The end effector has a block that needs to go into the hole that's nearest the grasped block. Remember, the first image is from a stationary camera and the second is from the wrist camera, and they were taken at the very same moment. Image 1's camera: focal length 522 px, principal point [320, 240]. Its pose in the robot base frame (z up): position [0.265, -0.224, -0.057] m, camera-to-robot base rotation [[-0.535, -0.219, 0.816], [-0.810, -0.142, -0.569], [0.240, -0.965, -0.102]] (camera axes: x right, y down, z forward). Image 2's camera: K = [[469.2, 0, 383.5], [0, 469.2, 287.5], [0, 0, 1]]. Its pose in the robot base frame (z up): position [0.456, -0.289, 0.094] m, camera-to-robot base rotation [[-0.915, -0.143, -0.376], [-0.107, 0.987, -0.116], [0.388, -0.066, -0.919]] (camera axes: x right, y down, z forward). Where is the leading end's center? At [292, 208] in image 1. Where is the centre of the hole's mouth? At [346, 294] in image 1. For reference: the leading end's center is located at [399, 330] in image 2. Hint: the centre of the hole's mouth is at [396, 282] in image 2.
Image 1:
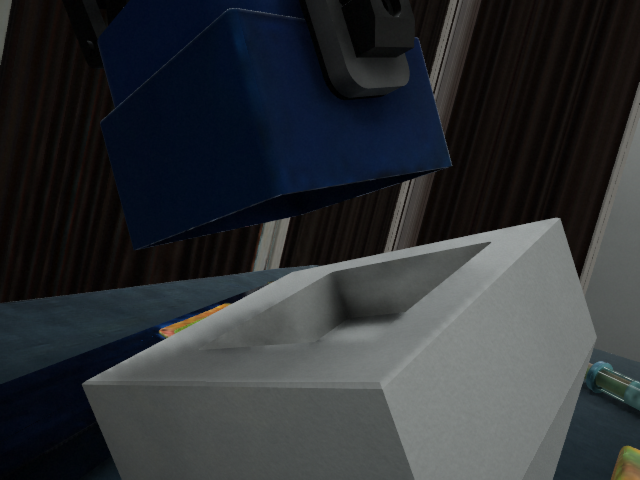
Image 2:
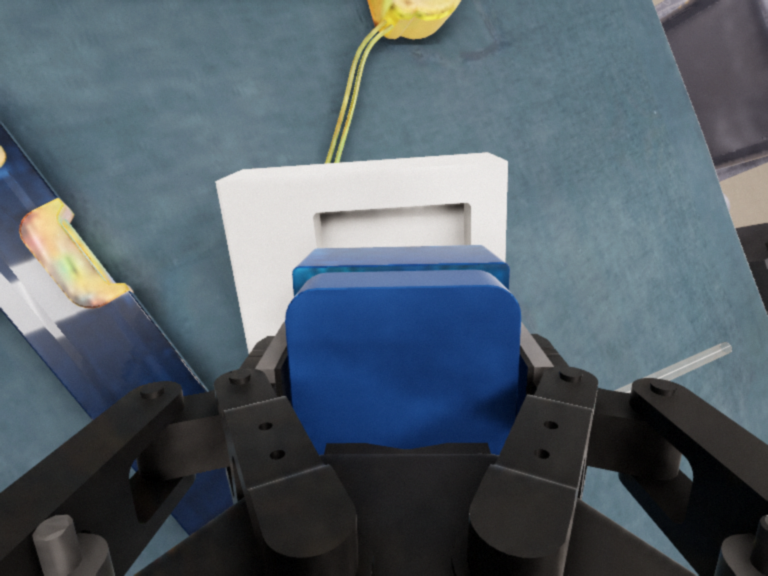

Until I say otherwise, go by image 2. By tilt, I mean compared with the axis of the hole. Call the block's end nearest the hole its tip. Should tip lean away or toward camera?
toward
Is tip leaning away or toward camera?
away
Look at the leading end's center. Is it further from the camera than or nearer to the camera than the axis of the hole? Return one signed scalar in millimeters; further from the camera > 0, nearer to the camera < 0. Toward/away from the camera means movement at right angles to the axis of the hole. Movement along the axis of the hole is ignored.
8.6
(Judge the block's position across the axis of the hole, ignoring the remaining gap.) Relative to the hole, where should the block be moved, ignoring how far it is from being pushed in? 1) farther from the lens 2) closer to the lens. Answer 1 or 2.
2
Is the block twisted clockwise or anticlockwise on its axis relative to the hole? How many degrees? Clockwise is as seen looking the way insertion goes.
Clockwise, 2.5°
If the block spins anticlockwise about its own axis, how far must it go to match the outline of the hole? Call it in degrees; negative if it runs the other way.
2.5
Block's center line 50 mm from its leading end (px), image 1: [244, 24]
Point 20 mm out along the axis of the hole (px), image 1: [322, 228]
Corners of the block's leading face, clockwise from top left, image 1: [130, 251], [279, 194], [455, 165], [299, 215]
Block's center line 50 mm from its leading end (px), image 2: [403, 389]
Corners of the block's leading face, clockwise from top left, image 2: [311, 248], [486, 244], [482, 405], [320, 407]
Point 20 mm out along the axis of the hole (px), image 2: [397, 300]
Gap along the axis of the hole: 28.1 mm
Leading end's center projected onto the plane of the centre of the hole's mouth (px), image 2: [397, 300]
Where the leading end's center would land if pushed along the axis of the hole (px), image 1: [328, 306]
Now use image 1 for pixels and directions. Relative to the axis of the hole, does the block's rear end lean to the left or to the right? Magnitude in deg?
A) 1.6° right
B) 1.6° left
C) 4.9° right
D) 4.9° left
C
